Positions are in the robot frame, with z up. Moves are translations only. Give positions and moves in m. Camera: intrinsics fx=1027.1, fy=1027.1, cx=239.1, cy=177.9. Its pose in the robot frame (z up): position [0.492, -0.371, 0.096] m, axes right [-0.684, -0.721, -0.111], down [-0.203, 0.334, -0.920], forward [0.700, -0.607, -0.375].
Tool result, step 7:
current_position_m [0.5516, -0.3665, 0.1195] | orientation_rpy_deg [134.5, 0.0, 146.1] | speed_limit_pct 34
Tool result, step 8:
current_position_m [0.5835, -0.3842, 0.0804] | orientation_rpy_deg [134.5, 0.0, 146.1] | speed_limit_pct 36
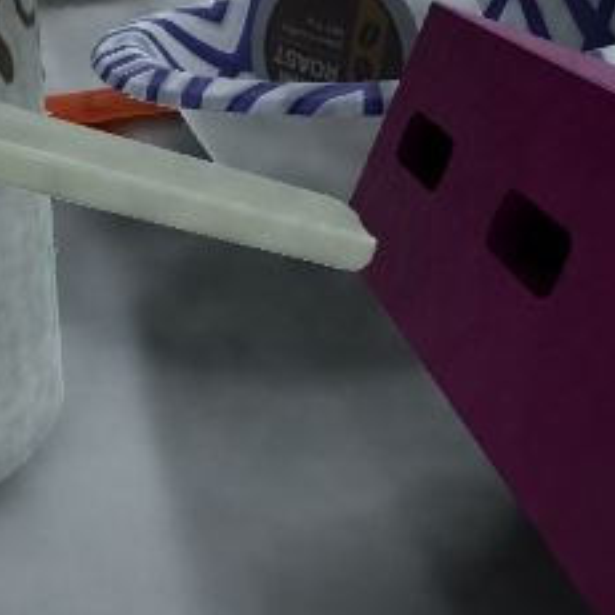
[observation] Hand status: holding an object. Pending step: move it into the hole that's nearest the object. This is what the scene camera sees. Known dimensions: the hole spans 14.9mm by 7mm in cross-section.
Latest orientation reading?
[134.5, 0.0, 146.1]

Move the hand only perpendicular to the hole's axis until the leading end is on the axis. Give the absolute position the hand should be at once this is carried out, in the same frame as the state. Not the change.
[0.5842, -0.3867, 0.0837]
